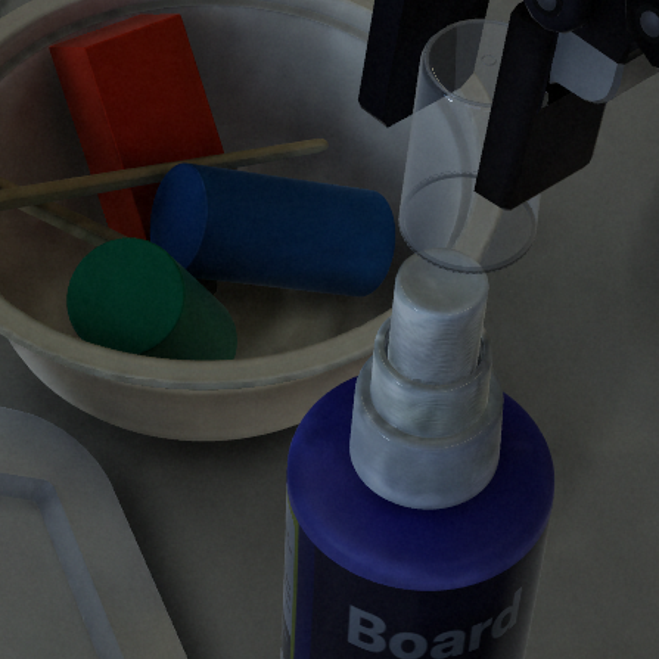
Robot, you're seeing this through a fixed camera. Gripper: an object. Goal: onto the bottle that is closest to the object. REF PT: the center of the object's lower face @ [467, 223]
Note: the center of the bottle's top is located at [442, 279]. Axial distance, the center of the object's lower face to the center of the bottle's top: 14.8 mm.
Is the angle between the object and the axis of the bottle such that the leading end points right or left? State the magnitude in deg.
Left, 1 degree

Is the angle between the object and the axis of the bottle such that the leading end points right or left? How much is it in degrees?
Left, 1 degree

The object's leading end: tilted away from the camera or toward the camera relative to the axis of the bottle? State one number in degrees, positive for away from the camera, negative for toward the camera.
0

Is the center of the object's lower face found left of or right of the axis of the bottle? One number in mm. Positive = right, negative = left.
+3.1

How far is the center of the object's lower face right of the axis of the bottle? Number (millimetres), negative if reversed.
+3.1

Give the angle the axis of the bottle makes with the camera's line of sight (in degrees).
43 degrees

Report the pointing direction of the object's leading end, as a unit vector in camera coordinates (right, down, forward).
[-0.06, 0.67, 0.74]

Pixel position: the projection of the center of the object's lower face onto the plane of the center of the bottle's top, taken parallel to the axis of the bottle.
[460, 282]
